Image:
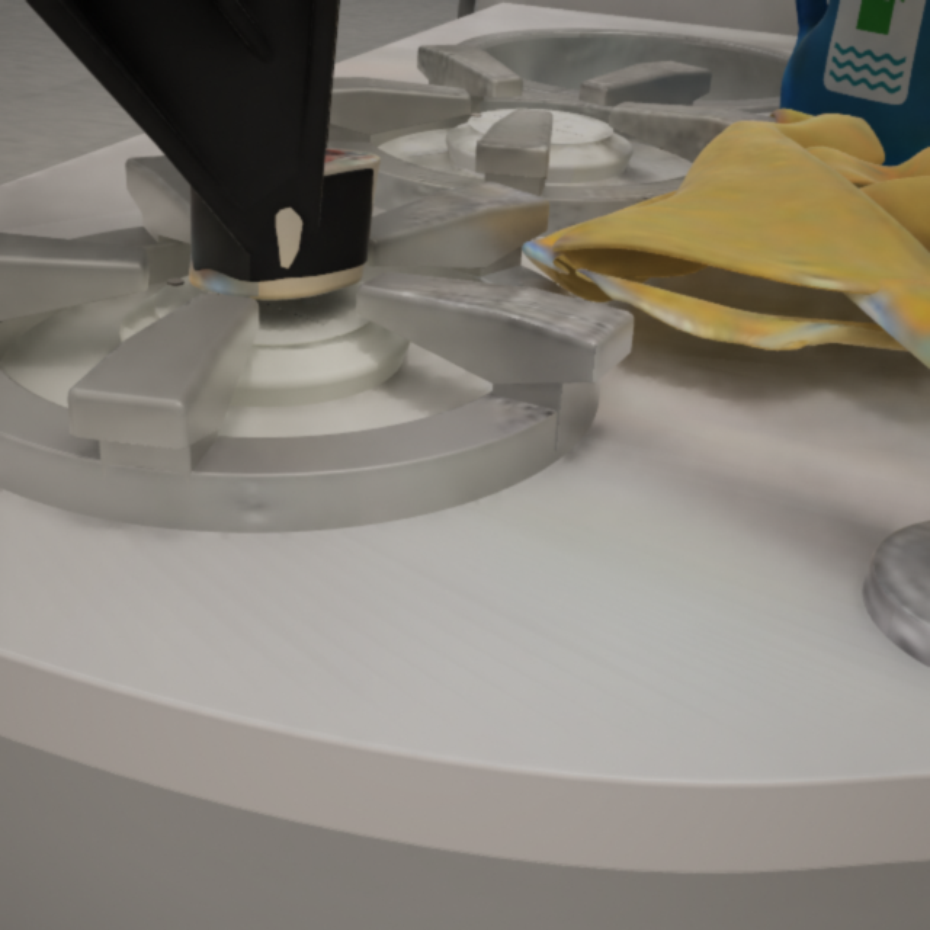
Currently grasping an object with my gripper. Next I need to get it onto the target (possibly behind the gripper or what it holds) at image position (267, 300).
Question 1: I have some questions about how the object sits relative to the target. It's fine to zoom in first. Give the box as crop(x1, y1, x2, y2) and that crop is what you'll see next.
crop(110, 70, 510, 470)
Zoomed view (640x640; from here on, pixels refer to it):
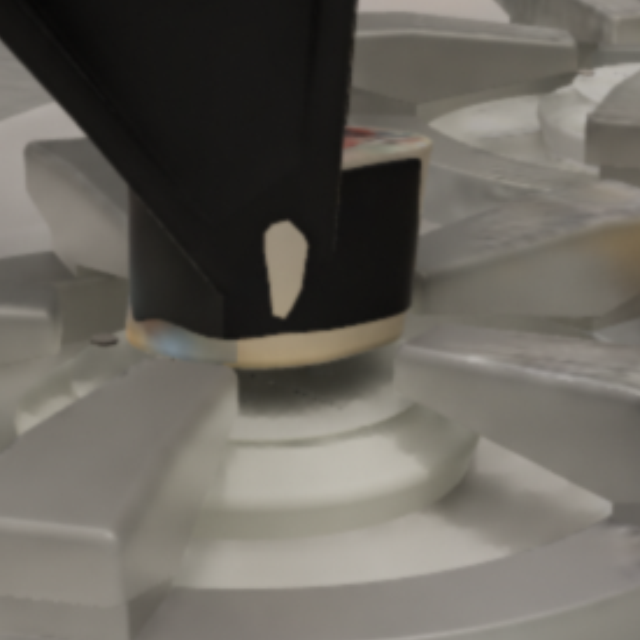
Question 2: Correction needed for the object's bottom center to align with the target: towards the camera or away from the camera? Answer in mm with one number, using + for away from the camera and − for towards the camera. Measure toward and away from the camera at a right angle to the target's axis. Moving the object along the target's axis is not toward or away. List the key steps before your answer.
Bottom at [266, 341], target at [251, 370]
Gap along the axis ≈ 4.0 mm
Pushed straight on, it lands at [267, 373]
Its miss has a component of 3.2 px towards the camera
Scale that way ≈ 2.95 px/mm
Offset = 3.2 / 2.95 = 1.1 mm
Answer: 1.1
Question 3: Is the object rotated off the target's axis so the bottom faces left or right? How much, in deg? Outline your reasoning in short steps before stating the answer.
Bottom at [266, 341]
10 mm back along its center line: [261, 257]
If it were straight, that would be at [265, 259]
The difference has a component of 4.3 px left
At about 8.66 px/mm, that's 4.3 / 8.66 = 0.5 mm
Its tail end leans asin(0.5 / 10) = 3° that way, so its bottom points right
Answer: right, 3°
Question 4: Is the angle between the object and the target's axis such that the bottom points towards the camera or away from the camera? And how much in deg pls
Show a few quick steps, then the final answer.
If it were straight, the object would be seen about 70° from end-on
It's seen about 78° from end-on
Its tail end leans 78 - 70 = 8° away from the camera, so its bottom points towards the camera
Answer: towards, 8°
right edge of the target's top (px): [432, 370]
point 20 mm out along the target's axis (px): [249, 206]
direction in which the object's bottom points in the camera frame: [0.01, 0.94, 0.34]
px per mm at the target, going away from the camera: 2.9
